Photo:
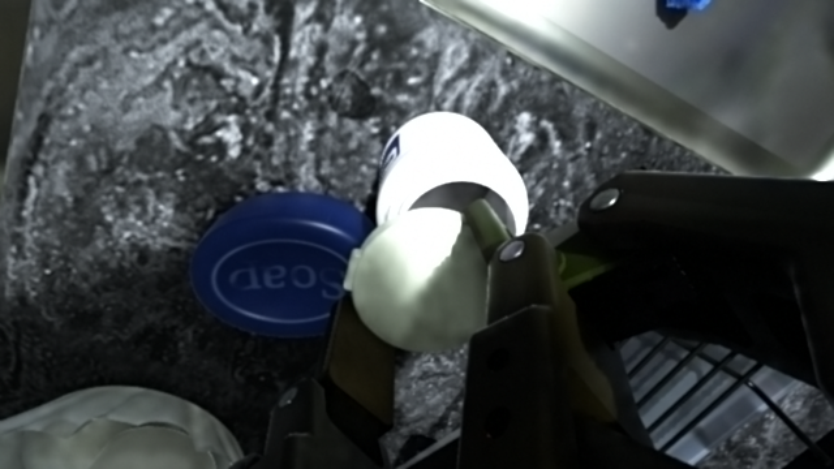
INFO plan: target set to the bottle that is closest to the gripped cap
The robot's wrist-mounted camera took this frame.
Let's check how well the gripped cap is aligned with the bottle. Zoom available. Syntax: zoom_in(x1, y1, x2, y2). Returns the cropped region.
zoom_in(290, 140, 580, 430)
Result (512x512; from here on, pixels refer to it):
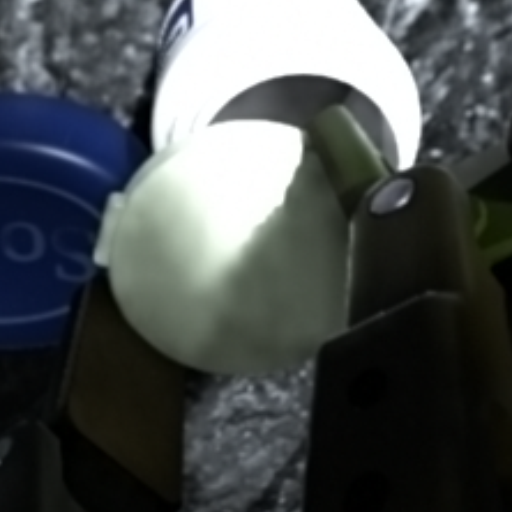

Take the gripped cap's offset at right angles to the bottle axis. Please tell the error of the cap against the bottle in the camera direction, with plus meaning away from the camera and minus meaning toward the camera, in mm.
+9 mm

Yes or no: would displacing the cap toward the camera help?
Yes
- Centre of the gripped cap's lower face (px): [244, 242]
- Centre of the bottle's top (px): [297, 171]
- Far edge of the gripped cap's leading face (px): [269, 346]
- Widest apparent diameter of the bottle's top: 228 px
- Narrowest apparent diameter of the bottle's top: 203 px
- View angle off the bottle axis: 26 deg
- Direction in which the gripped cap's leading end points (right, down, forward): [-0.05, -0.42, 0.90]

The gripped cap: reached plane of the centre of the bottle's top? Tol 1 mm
No
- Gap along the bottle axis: 4 mm
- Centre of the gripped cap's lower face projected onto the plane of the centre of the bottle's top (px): [242, 230]
